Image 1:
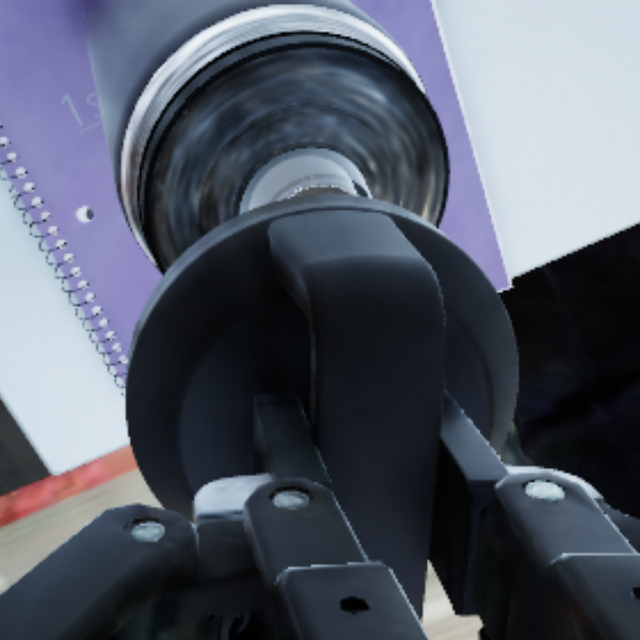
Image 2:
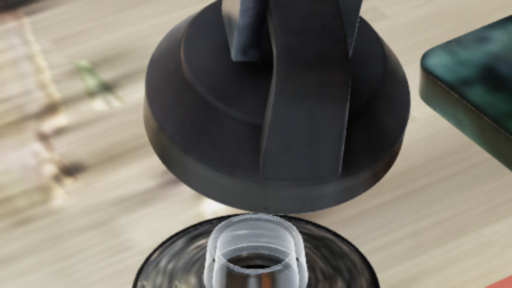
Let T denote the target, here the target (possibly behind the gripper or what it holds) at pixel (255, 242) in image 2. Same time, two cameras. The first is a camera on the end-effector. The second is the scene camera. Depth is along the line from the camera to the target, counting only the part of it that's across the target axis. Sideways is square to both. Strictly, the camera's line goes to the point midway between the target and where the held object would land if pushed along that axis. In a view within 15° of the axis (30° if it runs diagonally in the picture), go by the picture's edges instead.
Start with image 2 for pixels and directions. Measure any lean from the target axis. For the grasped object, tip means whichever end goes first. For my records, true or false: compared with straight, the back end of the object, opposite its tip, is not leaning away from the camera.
True
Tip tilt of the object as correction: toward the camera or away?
As correction, the tip should be tilted 9° toward the camera.
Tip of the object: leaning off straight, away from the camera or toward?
Away
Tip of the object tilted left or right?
Left
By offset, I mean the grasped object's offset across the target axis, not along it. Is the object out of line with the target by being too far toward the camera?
No
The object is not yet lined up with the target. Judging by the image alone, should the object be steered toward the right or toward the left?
Toward the left
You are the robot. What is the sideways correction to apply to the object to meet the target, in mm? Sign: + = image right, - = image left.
-6 mm
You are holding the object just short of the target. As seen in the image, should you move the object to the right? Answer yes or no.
No
